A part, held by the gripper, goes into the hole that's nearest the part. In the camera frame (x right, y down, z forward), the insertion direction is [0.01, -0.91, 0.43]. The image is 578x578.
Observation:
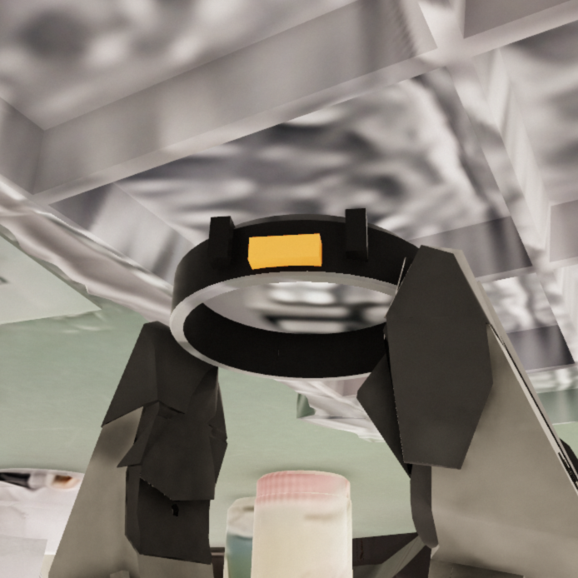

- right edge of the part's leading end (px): (429, 278)
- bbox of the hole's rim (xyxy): [46, 63, 533, 327]
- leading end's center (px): (308, 276)
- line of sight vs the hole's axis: 59°
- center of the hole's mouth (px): (307, 237)

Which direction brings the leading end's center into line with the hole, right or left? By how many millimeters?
0 mm

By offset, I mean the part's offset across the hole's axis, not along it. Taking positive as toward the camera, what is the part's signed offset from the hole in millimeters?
-7 mm
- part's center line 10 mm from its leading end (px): (307, 327)
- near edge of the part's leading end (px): (309, 208)
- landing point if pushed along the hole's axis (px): (308, 256)

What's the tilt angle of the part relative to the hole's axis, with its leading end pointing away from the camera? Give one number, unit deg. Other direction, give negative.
0
